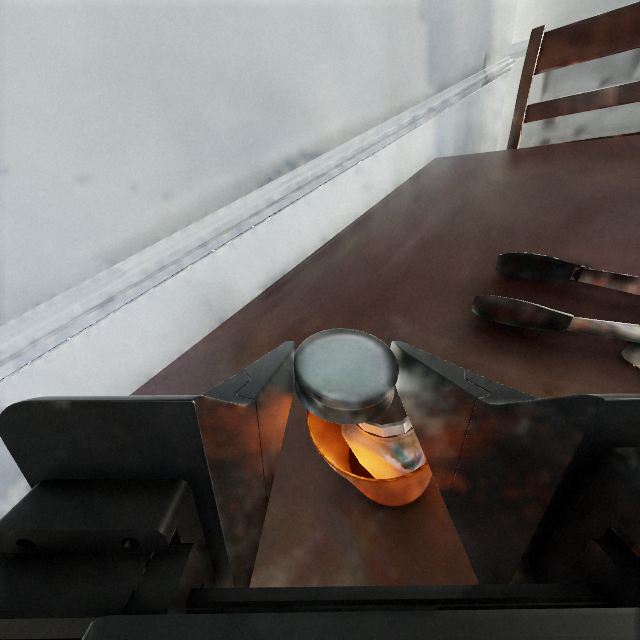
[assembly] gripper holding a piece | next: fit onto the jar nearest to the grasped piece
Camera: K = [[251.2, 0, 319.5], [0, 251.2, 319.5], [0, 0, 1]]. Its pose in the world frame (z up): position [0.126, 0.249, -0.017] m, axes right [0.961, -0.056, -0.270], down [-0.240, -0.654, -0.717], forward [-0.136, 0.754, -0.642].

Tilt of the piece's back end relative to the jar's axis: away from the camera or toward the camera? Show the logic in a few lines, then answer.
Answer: Bottom at (343, 380)
10 mm back along its center line: (345, 363)
If it were straight, that would be at (338, 366)
The difference has a component of 2.0 px away from the camera
At about 1.98 px/mm, that's 2.0 / 1.98 = 1.0 mm
Its back end leans asin(1.0 / 10) = 6° that way, so its bottom points toward the camera
Answer: Away

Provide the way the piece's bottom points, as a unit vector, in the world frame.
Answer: [-0.29, -0.12, -0.95]

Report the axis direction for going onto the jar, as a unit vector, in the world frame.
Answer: [0.00, 0.00, -1.00]

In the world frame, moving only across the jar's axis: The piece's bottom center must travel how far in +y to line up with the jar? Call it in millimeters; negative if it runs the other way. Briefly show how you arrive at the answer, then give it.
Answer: Move right ≈ 15.2 mm, along [1.00, 0.06, 0.00]
Move away from the camera ≈ 1.9 mm, along [-0.06, 1.00, 0.00]
y: 15.2 × 0.06 + 1.9 × 1.0 = 2.8 mm
Answer: 2.8

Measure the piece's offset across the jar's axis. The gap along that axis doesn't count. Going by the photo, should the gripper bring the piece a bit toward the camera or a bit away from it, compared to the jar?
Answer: A bit away from the camera, 1.9 mm.

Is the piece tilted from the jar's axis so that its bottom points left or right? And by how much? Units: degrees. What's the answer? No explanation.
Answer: Left, 17°

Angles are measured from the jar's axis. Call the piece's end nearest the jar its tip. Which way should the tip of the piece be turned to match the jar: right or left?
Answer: Right
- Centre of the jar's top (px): (381, 390)
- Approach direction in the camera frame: [0.27, 0.72, 0.64]
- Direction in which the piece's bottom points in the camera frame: [-0.01, 0.83, 0.56]
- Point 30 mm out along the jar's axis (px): (373, 349)
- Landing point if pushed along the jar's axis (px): (351, 401)
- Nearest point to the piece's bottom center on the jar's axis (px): (377, 367)
